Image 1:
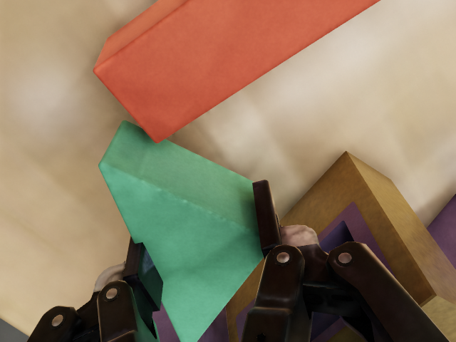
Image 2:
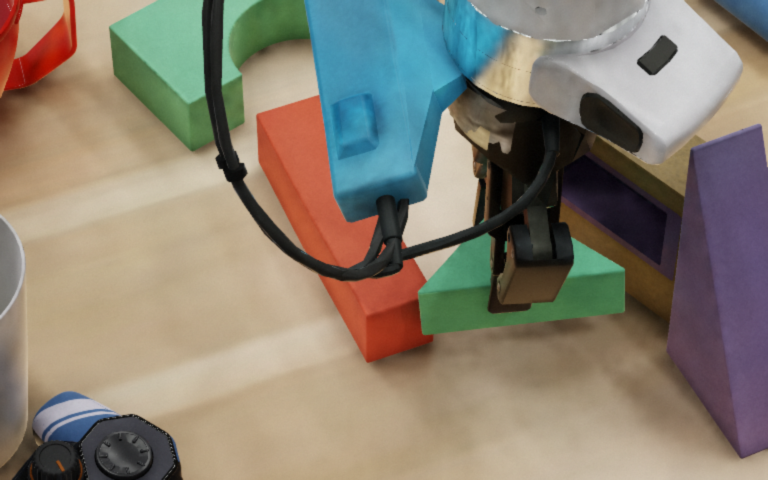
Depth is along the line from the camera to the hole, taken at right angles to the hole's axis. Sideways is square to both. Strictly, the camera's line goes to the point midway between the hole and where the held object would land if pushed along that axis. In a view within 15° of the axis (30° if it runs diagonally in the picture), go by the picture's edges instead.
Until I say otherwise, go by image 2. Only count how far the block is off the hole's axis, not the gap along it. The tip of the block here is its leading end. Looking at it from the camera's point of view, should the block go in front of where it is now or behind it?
front

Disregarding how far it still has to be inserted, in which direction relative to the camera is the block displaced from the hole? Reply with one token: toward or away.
away

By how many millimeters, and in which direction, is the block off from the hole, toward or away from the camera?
4 mm away from the camera

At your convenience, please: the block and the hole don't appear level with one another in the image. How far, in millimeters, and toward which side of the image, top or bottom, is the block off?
Toward the bottom, 8 mm

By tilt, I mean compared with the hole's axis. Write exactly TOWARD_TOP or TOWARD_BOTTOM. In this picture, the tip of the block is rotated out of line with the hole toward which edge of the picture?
TOWARD_TOP

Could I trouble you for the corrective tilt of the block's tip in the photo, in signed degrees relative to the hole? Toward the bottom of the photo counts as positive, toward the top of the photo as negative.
+9°

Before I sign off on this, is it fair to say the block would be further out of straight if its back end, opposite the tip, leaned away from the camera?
Yes

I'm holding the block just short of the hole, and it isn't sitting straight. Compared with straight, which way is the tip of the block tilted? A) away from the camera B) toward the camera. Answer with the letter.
B
